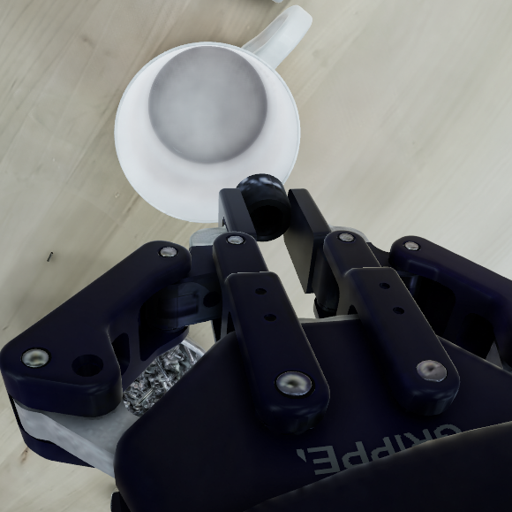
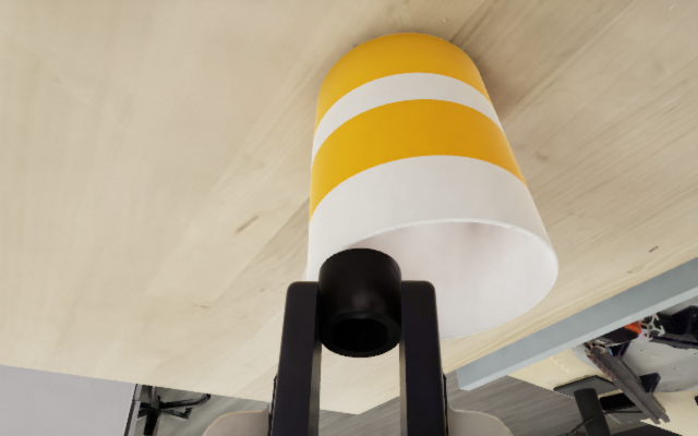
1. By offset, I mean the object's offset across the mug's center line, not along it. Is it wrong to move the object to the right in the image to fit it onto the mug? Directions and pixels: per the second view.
No
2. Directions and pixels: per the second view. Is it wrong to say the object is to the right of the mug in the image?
Yes
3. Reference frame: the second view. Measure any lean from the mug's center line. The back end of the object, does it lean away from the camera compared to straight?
No
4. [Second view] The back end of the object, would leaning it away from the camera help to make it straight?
Yes
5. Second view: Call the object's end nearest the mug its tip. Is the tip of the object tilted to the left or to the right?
The tip is tilted to the right.
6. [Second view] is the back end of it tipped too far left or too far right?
left
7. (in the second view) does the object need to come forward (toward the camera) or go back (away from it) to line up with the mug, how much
back, 23.9 mm
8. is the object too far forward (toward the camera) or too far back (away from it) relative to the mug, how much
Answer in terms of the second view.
too far forward, 23.9 mm
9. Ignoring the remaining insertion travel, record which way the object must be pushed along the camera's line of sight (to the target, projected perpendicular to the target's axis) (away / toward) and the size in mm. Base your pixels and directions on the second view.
Away, 23.9 mm
